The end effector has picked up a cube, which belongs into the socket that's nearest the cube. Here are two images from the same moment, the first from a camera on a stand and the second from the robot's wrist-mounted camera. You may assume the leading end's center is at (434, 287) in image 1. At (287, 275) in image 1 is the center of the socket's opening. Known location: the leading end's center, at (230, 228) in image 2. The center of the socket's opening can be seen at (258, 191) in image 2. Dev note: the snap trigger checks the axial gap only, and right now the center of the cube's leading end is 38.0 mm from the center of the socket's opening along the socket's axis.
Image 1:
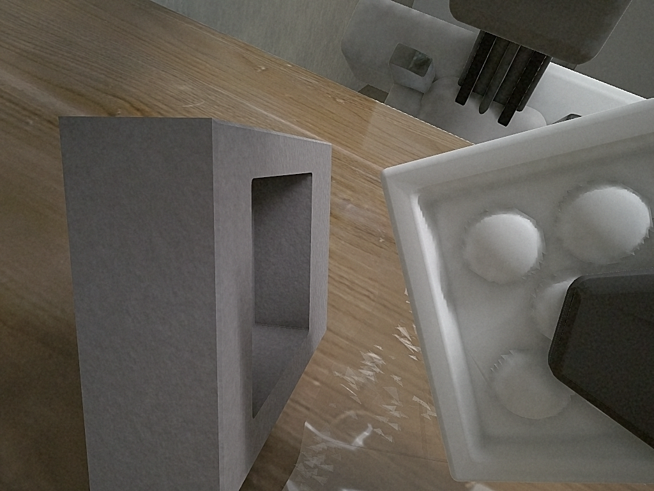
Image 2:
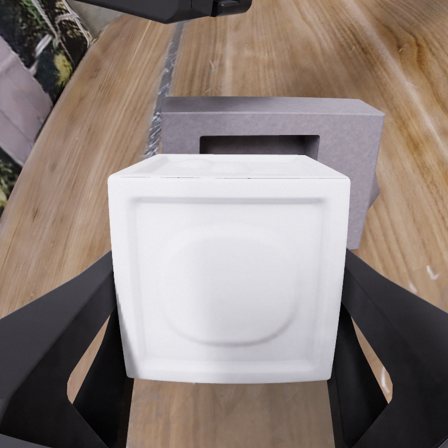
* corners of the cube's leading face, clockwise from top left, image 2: (155, 153), (306, 154), (300, 294), (161, 293)
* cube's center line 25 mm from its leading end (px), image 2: (229, 252)

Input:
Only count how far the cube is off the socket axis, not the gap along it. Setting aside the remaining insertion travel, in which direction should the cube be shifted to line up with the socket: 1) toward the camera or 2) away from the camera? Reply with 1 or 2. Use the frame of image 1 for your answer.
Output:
2

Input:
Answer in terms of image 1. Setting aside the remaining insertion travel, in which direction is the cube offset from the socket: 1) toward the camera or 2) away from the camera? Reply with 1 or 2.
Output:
1
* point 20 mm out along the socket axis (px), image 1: (360, 281)
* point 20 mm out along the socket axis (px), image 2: (267, 213)
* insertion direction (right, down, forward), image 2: [-0.14, -0.38, 0.91]

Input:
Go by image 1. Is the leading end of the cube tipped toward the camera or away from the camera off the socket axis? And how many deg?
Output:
away, 13°
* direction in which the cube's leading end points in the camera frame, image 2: [0.00, -0.10, 0.99]
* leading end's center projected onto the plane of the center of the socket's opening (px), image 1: (265, 273)
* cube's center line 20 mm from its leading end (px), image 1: (535, 271)
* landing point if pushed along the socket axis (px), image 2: (219, 182)

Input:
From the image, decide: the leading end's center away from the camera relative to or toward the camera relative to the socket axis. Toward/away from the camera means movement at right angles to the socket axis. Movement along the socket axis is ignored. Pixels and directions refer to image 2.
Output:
toward

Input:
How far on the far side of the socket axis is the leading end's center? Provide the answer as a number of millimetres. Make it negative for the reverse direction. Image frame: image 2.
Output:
-10.6
